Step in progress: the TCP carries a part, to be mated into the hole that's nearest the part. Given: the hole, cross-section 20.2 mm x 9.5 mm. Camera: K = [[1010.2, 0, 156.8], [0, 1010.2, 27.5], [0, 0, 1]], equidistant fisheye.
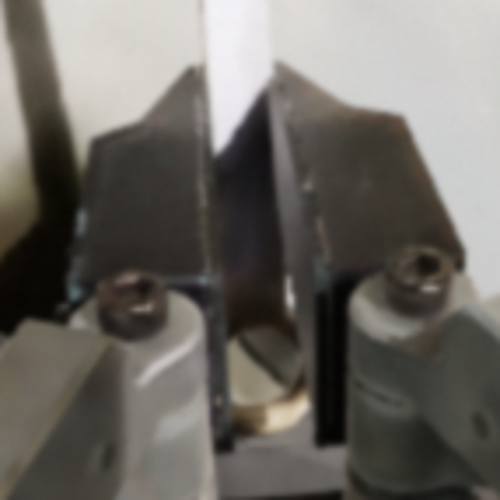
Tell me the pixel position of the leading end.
[257, 429]
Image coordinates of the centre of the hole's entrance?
[257, 436]
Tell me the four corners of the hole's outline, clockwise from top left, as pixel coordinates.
[178, 430], [331, 417], [341, 440], [177, 454]
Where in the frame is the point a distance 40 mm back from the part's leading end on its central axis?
[240, 122]
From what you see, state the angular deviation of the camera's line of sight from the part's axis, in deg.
71°
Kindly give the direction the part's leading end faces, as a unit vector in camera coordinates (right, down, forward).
[0.06, 1.00, -0.07]
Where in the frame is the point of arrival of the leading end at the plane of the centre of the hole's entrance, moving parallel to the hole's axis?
[258, 431]
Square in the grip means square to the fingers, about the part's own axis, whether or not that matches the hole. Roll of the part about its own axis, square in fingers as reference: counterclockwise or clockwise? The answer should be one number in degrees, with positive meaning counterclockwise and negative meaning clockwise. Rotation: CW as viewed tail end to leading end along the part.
+4
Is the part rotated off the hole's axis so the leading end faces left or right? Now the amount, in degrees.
Left, 1°
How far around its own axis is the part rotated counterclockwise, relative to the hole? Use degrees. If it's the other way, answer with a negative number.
+3
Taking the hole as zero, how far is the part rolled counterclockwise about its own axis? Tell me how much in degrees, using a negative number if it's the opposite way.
+3
